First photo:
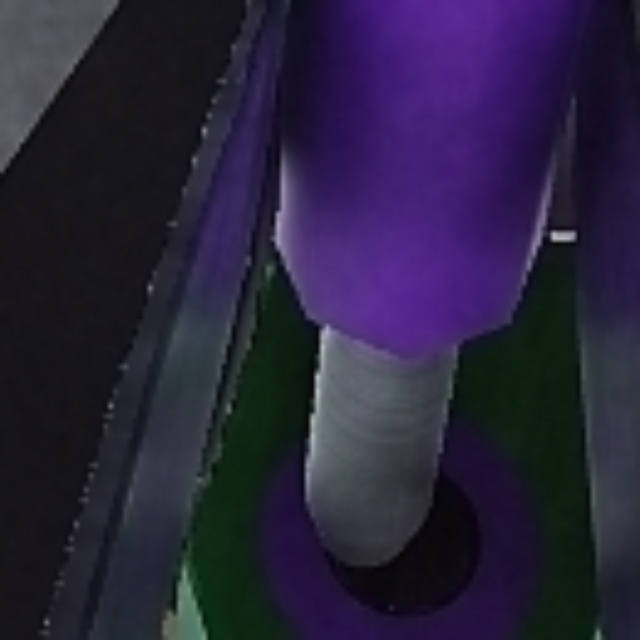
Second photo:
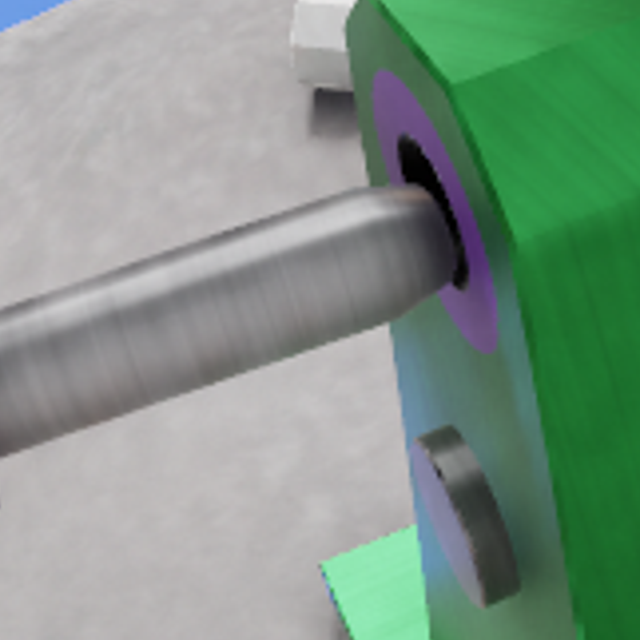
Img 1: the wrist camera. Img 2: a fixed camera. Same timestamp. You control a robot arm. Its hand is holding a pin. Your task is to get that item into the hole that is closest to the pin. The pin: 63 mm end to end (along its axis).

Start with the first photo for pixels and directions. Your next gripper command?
Swing the pin's rear end 4.0° to the far side, pivoting on its leading end. Move the pin 2.6 mm right. Then push it straight in.
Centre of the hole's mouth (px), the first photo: (402, 536)
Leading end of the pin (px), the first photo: (363, 521)
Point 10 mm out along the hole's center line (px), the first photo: (418, 436)
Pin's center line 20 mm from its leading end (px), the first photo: (391, 333)
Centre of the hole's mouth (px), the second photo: (434, 211)
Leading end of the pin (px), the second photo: (437, 232)
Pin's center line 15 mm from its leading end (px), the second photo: (191, 317)
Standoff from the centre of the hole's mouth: 0.8 mm
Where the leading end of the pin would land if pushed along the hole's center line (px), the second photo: (450, 227)
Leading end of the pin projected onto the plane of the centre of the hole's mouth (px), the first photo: (362, 530)

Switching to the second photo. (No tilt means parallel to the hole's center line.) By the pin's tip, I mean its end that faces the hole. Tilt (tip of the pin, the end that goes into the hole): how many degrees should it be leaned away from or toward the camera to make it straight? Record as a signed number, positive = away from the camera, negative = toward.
-2.0°
